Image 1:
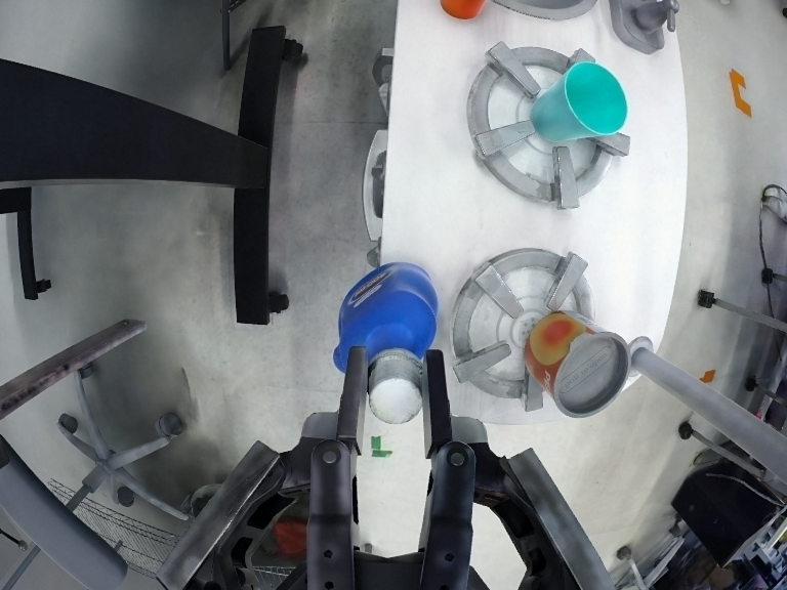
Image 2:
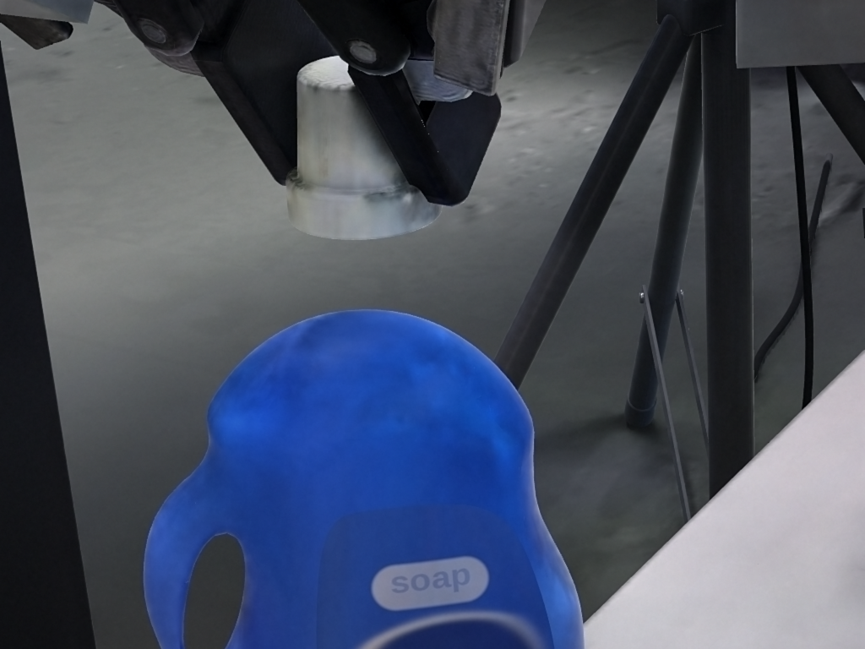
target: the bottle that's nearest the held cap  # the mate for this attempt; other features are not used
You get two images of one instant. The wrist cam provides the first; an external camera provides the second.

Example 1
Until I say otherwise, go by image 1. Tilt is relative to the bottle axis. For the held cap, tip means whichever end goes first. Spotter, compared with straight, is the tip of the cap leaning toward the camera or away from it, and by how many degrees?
Away from the camera, 4°
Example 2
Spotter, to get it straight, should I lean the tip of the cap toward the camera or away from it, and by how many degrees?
Toward the camera, 4°
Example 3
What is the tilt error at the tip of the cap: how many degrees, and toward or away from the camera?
4° away from the camera
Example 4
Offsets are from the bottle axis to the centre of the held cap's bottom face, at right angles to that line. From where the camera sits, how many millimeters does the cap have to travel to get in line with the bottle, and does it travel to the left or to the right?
5.0 mm, to the left
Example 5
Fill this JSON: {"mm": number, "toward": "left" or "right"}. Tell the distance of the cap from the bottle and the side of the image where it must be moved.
{"mm": 5.0, "toward": "left"}
